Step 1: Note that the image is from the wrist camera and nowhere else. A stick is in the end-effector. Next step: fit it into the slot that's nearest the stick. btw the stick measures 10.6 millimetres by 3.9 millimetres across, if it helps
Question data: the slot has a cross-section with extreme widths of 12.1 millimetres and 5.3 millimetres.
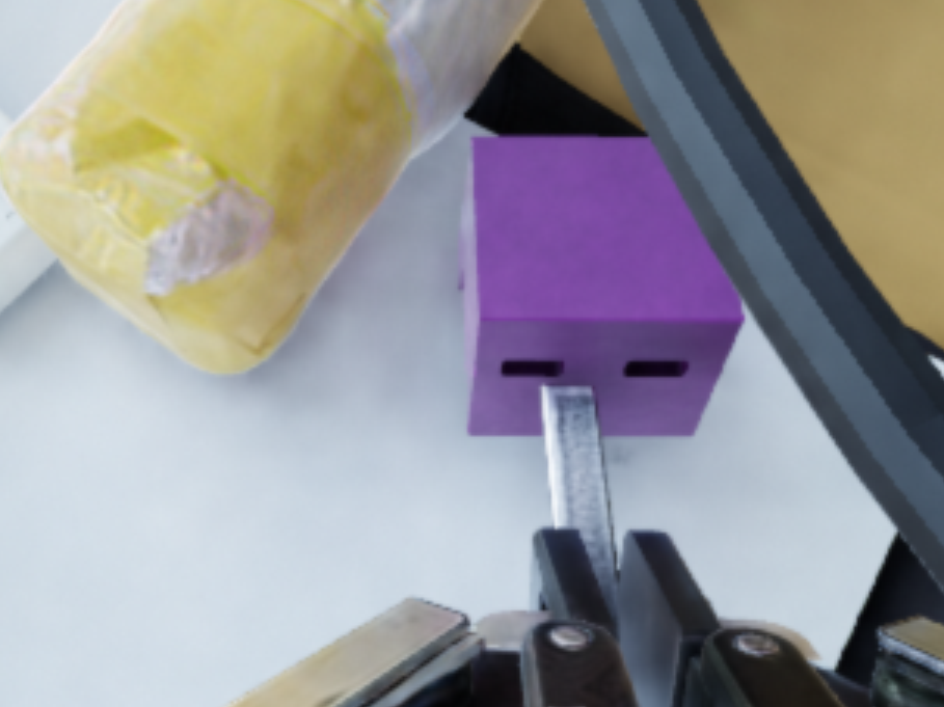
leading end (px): [567, 388]
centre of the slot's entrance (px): [532, 368]
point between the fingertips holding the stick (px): [596, 582]
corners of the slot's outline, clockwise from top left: [502, 359], [565, 360], [561, 376], [500, 376]
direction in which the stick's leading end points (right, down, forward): [0.01, -0.82, 0.57]
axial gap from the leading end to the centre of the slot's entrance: 2.9 mm
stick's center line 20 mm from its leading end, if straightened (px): [575, 477]
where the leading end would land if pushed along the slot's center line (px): [565, 376]
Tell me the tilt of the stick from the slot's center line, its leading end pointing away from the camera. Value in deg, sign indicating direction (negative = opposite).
+1
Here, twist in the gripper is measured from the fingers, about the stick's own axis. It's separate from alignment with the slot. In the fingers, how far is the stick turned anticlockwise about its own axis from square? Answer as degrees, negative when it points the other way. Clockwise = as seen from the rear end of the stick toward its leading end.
+1
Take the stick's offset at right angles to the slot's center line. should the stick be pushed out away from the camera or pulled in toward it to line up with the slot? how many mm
pulled in toward the camera, 3.8 mm
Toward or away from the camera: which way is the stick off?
Away from the camera
